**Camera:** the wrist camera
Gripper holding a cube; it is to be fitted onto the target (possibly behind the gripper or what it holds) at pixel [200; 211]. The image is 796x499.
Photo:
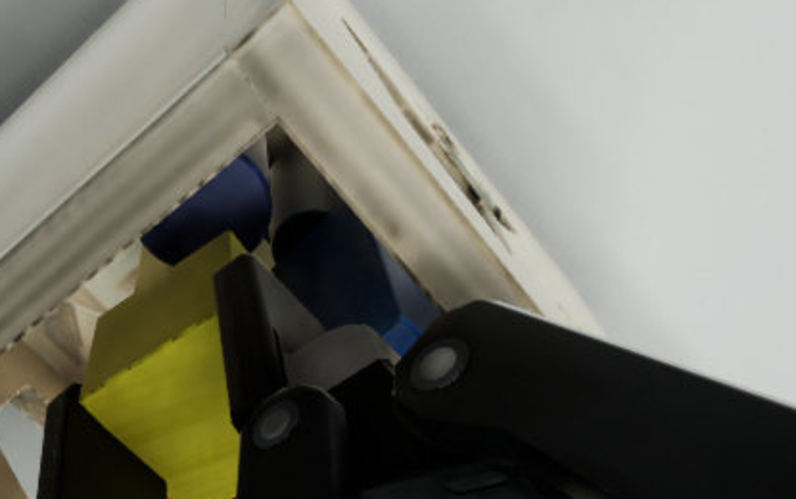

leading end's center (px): (209, 333)
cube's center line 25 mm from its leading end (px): (209, 410)
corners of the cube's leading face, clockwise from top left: (95, 317), (229, 227), (323, 348), (192, 426)
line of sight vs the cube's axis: 29 degrees
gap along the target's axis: 31.3 mm
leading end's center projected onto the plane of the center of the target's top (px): (212, 256)
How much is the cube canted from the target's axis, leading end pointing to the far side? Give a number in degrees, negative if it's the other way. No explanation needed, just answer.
2
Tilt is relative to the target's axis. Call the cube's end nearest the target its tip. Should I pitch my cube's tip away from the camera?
No.
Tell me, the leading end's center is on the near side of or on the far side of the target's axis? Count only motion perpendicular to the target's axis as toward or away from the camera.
far side
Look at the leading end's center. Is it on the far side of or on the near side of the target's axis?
far side
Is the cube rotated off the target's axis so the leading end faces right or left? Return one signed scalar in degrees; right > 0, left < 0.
-1
